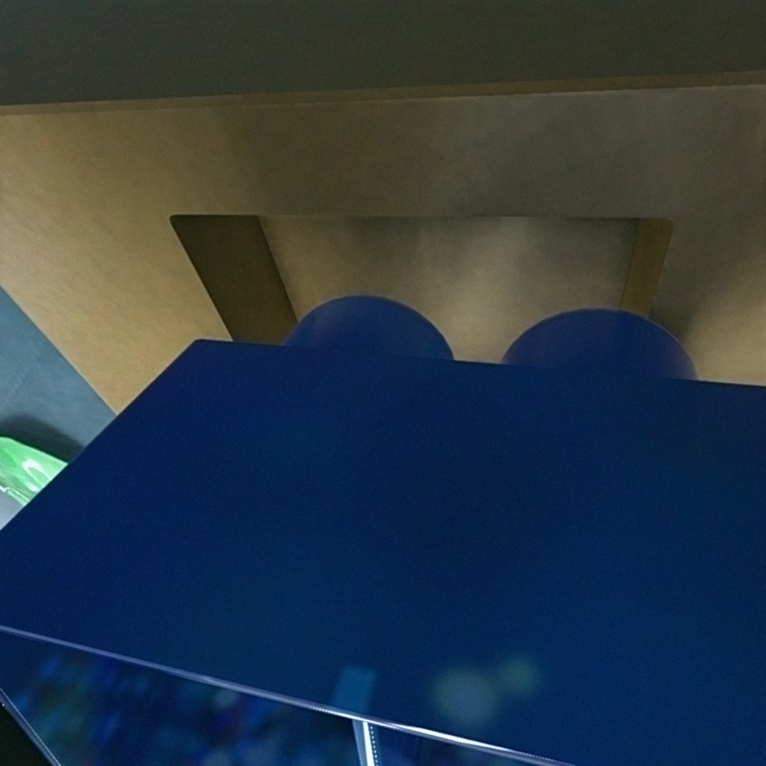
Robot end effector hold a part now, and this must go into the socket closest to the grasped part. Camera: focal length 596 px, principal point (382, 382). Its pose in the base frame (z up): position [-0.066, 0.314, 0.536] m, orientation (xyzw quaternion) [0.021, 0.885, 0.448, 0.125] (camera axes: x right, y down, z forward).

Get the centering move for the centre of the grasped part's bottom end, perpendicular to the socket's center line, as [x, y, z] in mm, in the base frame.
[10.8, -5.3, 0.0]
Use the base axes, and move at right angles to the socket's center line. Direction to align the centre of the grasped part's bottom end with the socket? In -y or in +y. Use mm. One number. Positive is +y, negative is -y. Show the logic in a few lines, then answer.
Move right ≈ -11.5 mm, along [-0.99, 0.16, 0.00]
Move away from the camera ≈ -3.5 mm, along [0.16, 0.99, 0.00]
y: -11.5 × 0.16 + -3.5 × 0.99 = -5.3 mm
Answer: -5.3
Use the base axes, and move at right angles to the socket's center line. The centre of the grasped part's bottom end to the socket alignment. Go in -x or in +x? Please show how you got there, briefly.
Move right ≈ -11.5 mm, along [-0.99, 0.16, 0.00]
Move away from the camera ≈ -3.5 mm, along [0.16, 0.99, 0.00]
x: -11.5 × -0.99 + -3.5 × 0.16 = 10.8 mm
Answer: +x
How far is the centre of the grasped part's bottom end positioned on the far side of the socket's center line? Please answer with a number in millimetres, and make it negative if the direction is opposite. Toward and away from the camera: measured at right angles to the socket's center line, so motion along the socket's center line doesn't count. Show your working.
Leading end at (476, 455), socket at (420, 375)
Gap along the axis ≈ 11.6 mm
Pushed straight in, it lands at (484, 397)
Its miss has a component of 11.8 px away from the camera
Scale that way ≈ 3.34 px/mm
Offset = 11.8 / 3.34 = 3.5 mm
Answer: 3.5
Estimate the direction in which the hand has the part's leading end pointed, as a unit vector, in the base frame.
[-0.02, 0.33, -0.94]
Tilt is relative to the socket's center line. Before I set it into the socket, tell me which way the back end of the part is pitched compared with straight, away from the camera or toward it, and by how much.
Toward the camera by 19°
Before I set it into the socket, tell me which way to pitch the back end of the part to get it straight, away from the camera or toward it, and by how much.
Away from the camera by 19°
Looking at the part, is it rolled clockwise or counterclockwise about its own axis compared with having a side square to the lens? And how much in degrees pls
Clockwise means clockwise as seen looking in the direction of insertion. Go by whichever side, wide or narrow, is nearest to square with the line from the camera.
8 deg counterclockwise
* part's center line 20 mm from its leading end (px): (456, 549)
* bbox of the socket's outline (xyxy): [165, 214, 677, 487]
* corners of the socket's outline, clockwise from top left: (165, 214), (677, 218), (598, 487), (293, 453)
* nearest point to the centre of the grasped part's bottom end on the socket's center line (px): (408, 431)
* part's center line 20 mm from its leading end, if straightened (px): (461, 574)
